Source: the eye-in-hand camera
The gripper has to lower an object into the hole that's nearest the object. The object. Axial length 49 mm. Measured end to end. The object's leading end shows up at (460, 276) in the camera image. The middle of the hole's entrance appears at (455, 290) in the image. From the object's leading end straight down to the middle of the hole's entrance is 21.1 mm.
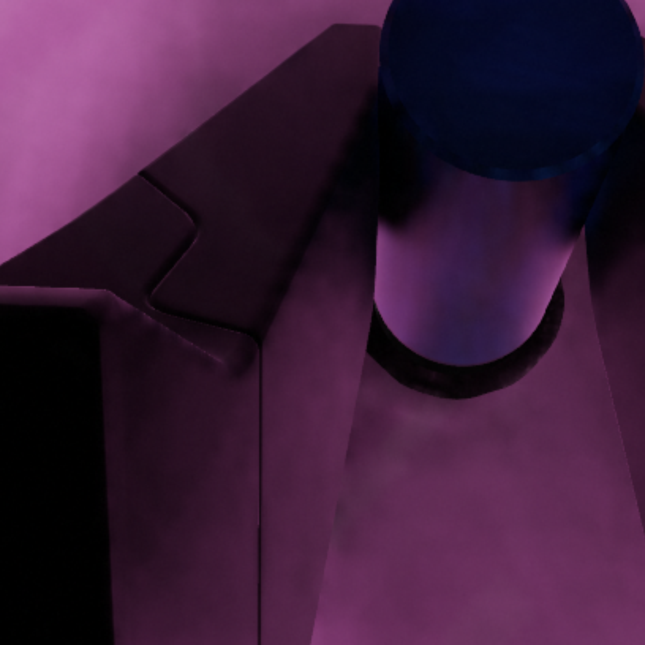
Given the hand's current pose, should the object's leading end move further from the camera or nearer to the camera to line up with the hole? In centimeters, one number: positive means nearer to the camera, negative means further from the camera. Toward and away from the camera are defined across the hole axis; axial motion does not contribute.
-0.5
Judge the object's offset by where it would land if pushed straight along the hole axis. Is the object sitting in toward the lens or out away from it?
in
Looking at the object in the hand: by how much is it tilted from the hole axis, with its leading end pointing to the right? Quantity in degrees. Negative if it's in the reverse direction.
0
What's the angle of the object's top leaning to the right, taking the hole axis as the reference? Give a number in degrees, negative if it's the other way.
0
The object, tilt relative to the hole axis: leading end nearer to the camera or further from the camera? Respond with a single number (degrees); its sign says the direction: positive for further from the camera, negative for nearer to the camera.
0
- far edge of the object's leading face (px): (477, 192)
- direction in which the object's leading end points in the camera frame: [-0.03, 0.47, 0.88]
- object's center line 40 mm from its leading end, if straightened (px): (496, 104)
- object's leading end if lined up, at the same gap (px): (468, 227)
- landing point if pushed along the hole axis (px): (448, 335)
